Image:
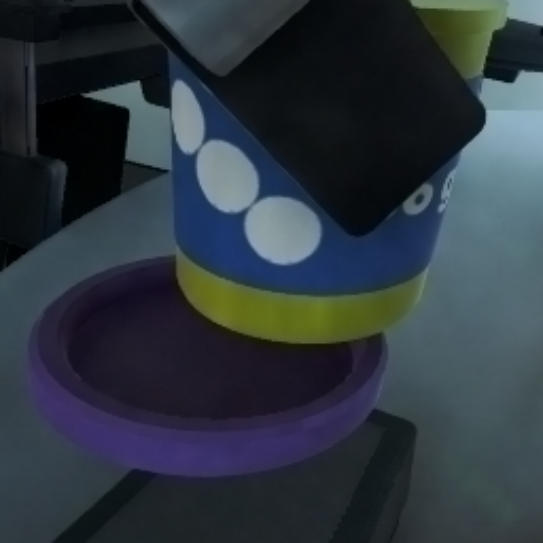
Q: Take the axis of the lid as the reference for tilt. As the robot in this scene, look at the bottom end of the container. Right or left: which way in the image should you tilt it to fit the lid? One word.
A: left
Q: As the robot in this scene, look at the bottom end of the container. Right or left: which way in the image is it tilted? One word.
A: right
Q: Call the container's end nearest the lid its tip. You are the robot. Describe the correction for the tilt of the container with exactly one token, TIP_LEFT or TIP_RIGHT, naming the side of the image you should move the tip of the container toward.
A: TIP_LEFT
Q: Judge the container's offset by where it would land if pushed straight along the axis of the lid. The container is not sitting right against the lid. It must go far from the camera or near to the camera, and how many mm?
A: Near to the camera, by 5.8 mm.
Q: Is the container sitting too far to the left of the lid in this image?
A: No
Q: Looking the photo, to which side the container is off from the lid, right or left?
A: Right
